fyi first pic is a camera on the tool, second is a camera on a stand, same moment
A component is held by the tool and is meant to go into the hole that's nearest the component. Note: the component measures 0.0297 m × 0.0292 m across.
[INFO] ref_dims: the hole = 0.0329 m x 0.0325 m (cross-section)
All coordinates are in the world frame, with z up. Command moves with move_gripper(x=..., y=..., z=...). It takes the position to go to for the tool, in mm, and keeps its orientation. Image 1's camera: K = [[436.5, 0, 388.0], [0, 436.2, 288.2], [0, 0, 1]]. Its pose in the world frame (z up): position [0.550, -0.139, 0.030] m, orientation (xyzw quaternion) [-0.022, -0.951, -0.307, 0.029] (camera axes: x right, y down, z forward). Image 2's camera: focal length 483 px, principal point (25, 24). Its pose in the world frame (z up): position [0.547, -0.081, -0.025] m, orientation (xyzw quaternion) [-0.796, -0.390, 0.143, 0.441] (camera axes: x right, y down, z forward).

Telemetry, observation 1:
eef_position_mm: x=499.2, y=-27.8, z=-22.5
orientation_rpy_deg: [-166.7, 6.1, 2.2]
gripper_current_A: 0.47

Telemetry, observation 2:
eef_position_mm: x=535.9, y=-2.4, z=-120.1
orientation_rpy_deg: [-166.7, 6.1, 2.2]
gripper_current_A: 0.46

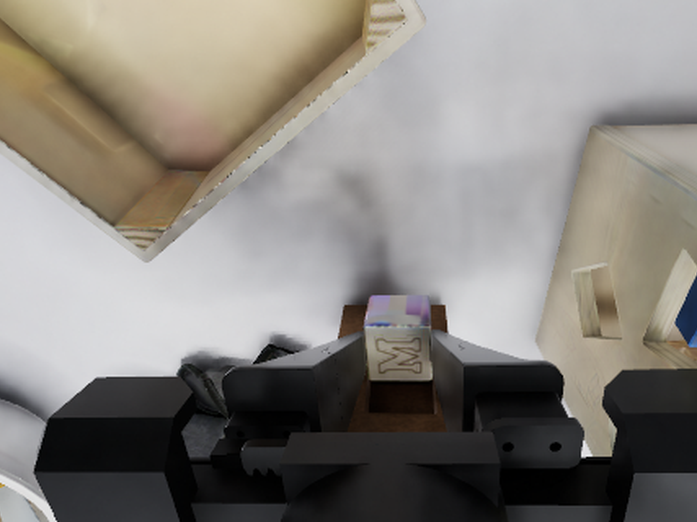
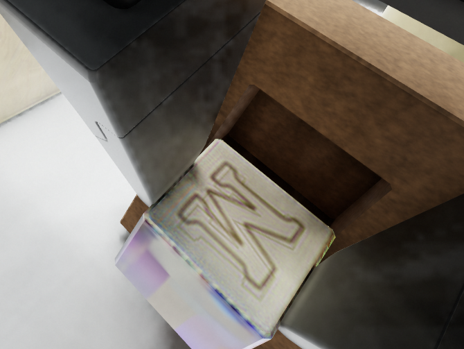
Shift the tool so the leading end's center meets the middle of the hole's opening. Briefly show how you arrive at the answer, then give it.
Now at x=535.9, y=-2.4, z=-120.1
Move by x=1.0, y=5.5, z=10.2
x: 535.9 + 1.0 = 536.9
y: -2.4 + 5.5 = 3.1
z: -120.1 + 10.2 = -109.9
=> move_gripper(x=536.9, y=3.1, z=-109.9)

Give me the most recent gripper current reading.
0.46 A
